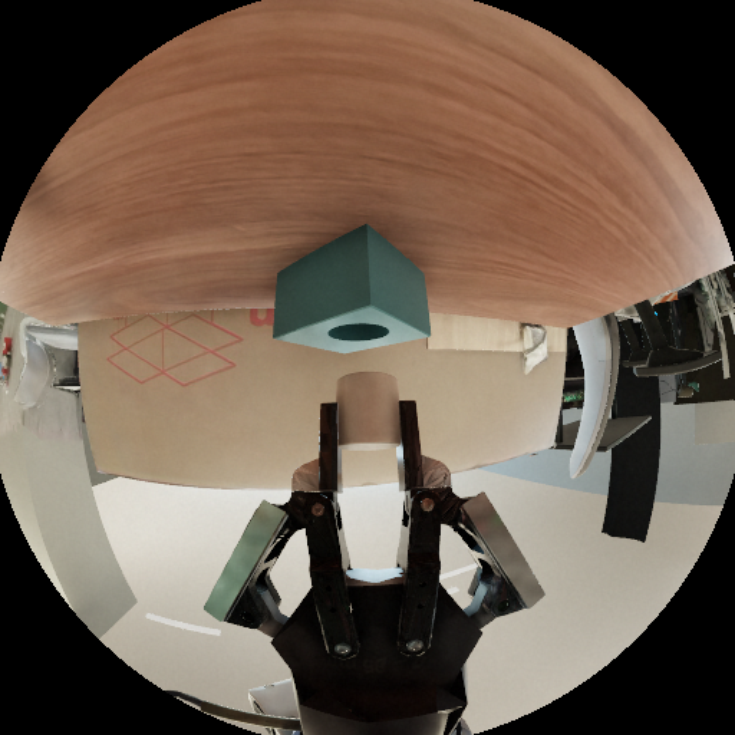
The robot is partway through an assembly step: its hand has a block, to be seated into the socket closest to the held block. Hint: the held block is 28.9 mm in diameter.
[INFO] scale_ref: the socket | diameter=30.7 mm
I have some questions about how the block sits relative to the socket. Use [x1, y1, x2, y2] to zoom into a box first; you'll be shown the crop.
[280, 280, 490, 490]
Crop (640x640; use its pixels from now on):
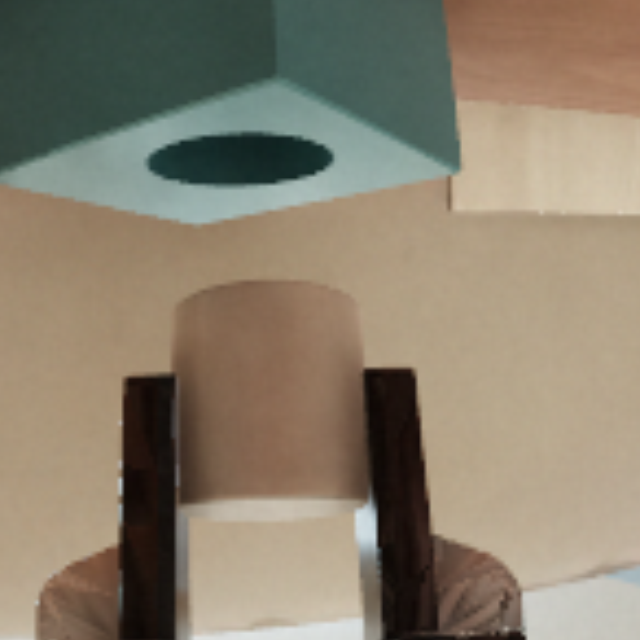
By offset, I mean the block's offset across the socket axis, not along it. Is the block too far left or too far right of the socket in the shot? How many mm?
Right, 3.1 mm
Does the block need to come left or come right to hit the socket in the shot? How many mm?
Left, 3.1 mm
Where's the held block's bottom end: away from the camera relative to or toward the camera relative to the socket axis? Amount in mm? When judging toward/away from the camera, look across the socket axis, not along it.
Unclear from this view: somewhere between 12.0 mm toward and 1.0 mm toward. I'd look again from closer, or from another side.
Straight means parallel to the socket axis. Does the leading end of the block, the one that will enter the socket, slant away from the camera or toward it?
away
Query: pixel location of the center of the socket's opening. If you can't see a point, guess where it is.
(240, 162)
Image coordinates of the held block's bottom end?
(266, 314)
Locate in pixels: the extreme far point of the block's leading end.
(266, 344)
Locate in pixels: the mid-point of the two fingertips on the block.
(269, 393)
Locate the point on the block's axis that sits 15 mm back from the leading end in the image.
(269, 411)
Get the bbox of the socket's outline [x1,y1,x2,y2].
[146, 133, 334, 186]
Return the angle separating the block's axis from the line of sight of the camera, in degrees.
70
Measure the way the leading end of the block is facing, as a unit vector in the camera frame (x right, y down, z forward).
[-0.03, -0.92, 0.40]
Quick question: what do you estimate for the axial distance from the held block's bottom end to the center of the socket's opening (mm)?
25.1
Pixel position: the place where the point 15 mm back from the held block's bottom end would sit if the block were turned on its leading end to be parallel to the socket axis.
(270, 414)
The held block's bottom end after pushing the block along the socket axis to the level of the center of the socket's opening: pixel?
(259, 154)
